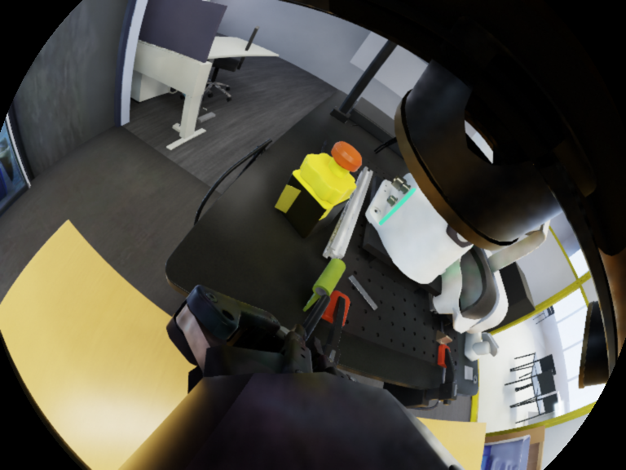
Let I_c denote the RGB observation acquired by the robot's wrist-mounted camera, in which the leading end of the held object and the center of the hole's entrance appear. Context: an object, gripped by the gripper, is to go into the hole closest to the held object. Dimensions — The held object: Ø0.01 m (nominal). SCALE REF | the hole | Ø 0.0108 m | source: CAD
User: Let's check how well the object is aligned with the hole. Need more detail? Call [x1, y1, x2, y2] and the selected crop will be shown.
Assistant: [270, 250, 370, 350]
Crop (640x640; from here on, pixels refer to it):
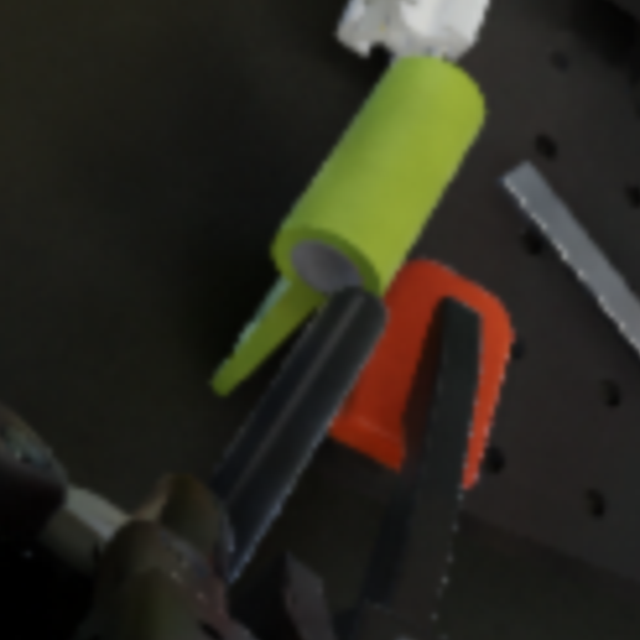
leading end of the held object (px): [364, 301]
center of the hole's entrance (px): [326, 269]
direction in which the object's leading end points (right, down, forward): [0.45, -0.50, 0.74]
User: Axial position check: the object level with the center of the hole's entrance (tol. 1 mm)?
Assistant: no
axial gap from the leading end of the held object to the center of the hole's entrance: 2.8 mm
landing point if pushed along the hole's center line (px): [371, 288]
